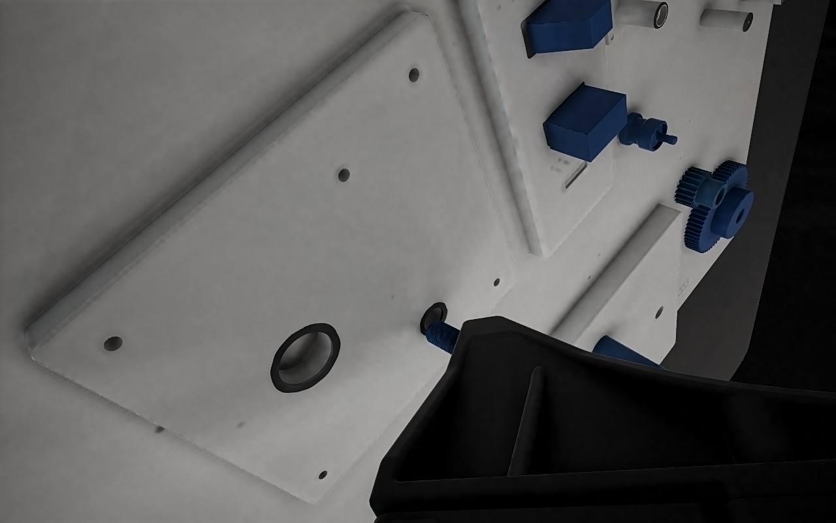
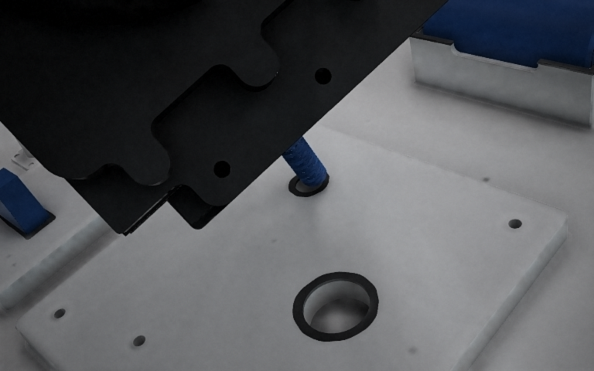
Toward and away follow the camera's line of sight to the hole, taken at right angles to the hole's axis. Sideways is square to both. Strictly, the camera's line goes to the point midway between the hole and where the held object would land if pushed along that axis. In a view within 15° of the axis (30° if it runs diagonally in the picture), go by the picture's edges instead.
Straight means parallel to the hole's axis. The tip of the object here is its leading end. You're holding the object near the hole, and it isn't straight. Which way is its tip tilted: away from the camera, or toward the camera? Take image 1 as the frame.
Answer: away
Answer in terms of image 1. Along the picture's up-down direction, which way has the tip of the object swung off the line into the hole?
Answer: Downward
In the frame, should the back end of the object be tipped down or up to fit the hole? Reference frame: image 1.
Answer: down
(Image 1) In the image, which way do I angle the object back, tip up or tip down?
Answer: Tip up
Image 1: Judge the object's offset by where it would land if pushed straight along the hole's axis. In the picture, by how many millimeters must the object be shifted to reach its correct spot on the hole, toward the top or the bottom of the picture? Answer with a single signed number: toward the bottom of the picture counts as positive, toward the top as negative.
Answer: -3 mm
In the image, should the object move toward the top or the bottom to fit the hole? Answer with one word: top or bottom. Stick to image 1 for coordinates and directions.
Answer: top
